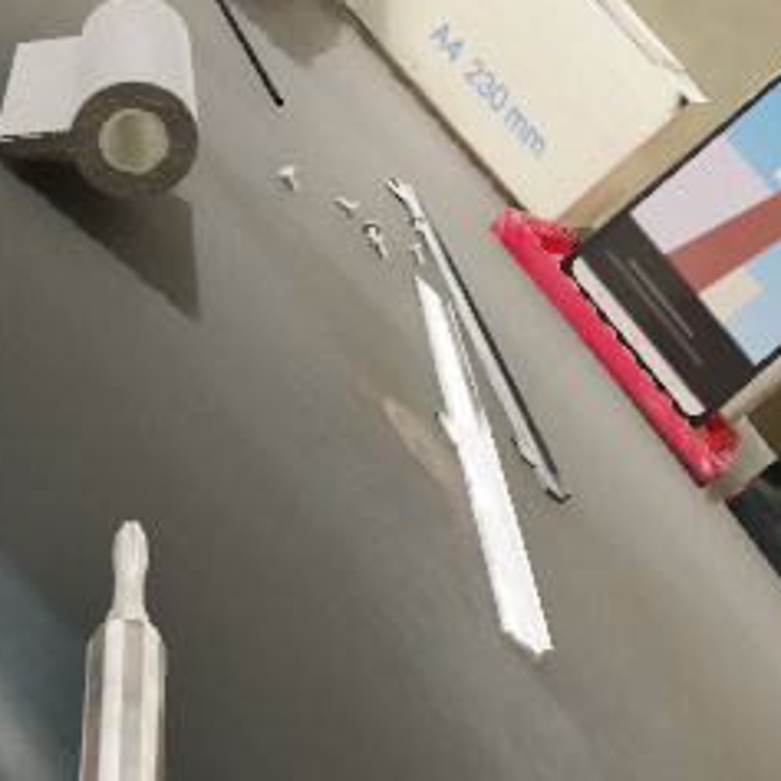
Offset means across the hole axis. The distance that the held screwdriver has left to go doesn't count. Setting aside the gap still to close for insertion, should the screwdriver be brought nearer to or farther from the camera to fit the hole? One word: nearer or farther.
nearer
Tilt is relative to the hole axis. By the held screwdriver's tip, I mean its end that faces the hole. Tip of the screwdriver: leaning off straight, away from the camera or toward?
Toward
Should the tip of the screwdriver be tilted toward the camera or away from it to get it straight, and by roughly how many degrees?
Away from the camera, 12°
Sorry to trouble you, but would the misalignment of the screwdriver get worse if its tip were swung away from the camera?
No
